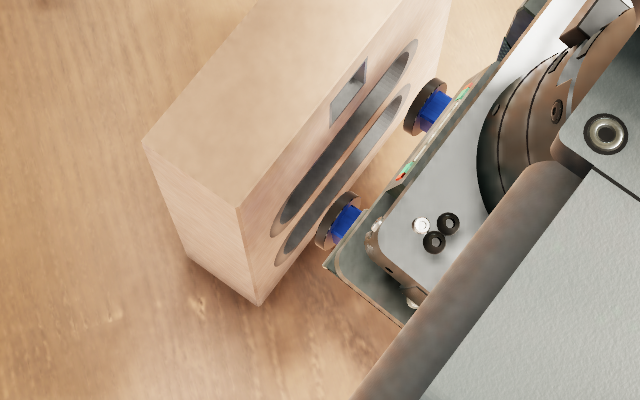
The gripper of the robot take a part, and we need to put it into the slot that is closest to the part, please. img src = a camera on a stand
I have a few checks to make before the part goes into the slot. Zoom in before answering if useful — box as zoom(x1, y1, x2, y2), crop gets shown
zoom(240, 0, 560, 320)
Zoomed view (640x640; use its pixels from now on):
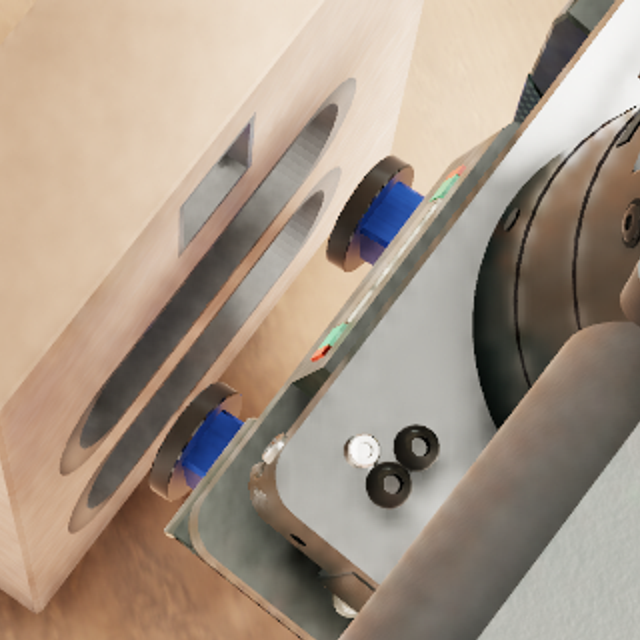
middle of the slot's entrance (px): (211, 274)
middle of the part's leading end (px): (275, 319)
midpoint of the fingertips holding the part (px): (425, 423)
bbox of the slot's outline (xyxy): [79, 103, 338, 446]
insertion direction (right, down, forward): [-0.81, -0.56, 0.19]
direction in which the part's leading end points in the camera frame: [-0.80, -0.53, 0.28]
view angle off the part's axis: 75°
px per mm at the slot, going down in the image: 5.7
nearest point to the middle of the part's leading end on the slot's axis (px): (276, 317)
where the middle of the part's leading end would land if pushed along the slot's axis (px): (211, 276)

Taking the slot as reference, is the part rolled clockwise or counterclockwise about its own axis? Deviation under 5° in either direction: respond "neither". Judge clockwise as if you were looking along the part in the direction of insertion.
neither

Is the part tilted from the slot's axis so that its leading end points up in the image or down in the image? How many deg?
down, 1°

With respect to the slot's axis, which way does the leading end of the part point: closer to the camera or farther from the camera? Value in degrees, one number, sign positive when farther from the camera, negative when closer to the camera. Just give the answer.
5

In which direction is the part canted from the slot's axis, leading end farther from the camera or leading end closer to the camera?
farther
